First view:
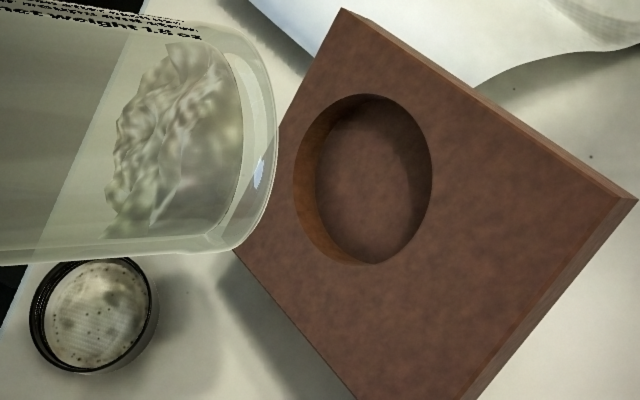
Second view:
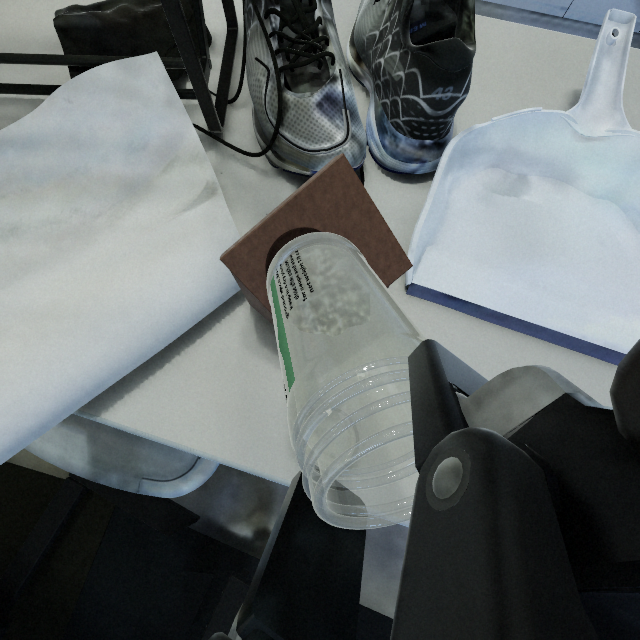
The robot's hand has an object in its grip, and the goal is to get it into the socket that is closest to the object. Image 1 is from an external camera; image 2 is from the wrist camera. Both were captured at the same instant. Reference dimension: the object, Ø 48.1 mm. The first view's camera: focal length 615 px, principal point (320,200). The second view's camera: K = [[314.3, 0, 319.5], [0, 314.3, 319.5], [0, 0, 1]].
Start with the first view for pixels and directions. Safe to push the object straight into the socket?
Not yet. Swing the object's rear end 4° up in the image and 13° toward the camera, pivoting on its leading end. Move the object 5.9 mm down in the image and 3.1 mm away from the camera. Then slide it straight in.

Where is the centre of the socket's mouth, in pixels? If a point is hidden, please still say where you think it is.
(356,179)

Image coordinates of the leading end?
(222,140)

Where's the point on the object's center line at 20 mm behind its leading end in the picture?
(131,137)

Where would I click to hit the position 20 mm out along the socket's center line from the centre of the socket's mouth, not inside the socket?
(310,175)

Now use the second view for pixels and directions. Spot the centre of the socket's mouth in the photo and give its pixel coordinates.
(304,267)

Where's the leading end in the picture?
(316,279)

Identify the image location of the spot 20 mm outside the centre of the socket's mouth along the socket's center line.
(310,274)

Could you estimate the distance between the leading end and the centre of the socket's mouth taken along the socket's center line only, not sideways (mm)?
53.6

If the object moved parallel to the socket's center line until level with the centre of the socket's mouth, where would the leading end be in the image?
(297,259)

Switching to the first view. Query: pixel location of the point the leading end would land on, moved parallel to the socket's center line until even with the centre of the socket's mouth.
(367,160)

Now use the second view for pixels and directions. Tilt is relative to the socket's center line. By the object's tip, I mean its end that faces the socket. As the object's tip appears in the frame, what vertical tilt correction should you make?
Tip tilted down
